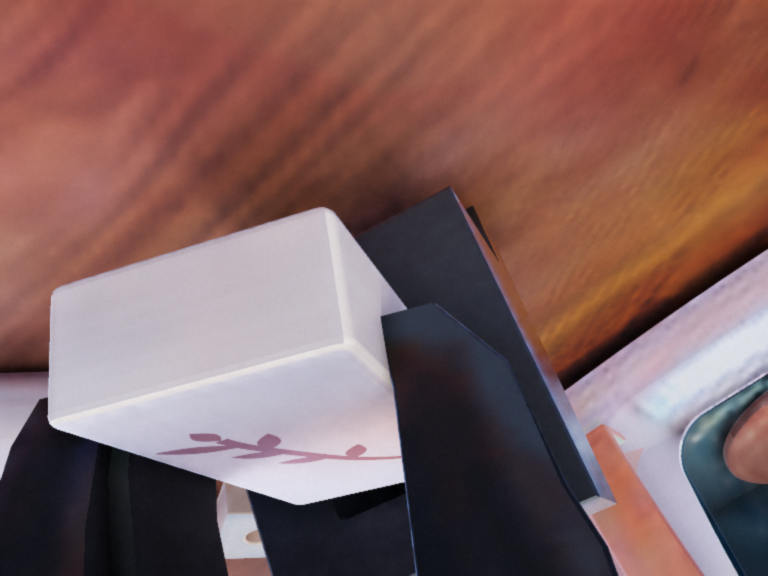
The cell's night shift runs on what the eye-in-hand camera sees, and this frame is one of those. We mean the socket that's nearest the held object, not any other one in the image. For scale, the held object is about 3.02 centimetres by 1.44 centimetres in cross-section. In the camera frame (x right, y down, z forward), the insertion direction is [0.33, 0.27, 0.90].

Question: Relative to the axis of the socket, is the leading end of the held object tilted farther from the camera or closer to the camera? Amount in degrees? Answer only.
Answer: farther, 1 deg

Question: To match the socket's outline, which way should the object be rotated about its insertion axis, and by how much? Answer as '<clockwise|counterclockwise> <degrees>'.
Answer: counterclockwise 11

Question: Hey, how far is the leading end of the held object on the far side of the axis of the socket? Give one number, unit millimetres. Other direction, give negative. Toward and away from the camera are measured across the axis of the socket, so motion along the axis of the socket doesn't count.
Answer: 1

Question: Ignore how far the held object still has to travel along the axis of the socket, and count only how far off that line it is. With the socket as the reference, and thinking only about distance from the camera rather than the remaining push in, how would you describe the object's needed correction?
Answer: Closer to the camera

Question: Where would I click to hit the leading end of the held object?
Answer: (379, 442)

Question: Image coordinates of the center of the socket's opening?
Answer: (406, 438)

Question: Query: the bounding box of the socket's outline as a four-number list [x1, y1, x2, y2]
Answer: [309, 355, 511, 522]

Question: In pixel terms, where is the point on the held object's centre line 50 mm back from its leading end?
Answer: (235, 347)

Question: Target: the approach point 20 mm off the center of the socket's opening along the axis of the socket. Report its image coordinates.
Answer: (364, 425)

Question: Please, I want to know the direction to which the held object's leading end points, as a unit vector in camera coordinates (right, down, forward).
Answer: [0.29, 0.37, 0.88]

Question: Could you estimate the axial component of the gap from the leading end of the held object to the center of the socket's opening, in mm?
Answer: 10 mm

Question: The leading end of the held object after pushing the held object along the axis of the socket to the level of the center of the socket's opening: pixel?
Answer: (398, 447)
